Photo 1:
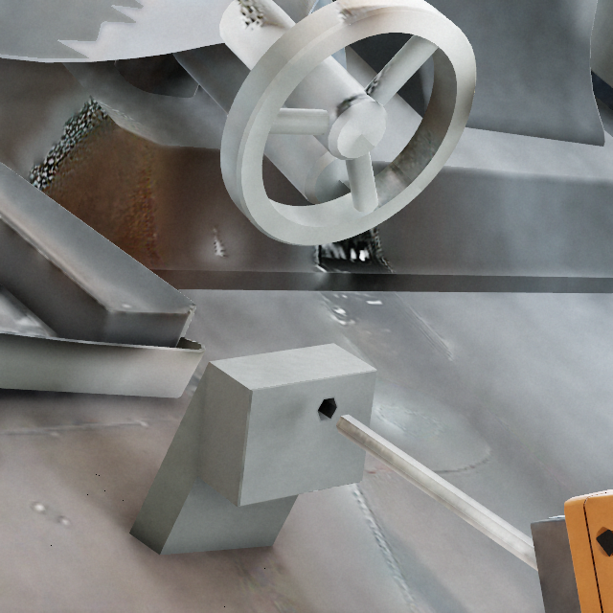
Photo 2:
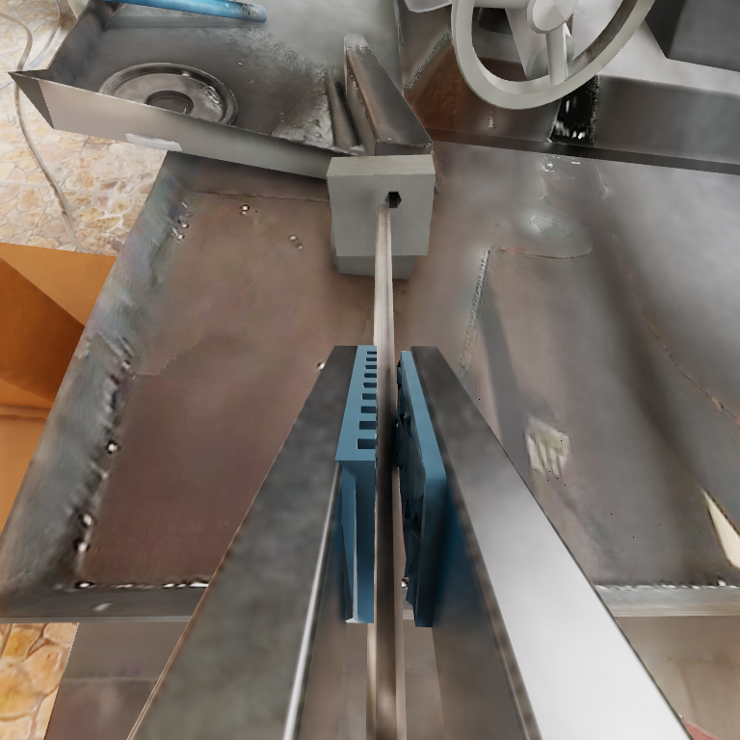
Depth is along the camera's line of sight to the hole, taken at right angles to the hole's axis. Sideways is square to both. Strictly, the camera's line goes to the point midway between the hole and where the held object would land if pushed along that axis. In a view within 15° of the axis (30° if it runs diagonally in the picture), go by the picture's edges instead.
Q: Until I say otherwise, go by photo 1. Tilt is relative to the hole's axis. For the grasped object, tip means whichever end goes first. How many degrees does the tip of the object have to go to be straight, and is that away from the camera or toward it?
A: 2°, away from the camera
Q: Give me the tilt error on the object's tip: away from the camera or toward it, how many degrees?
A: Toward the camera, 2°
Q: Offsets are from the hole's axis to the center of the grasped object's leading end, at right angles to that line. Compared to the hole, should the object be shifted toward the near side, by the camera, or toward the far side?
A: Toward the far side, 4.5 mm.
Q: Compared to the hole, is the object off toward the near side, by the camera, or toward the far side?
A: Toward the near side, 4.5 mm.
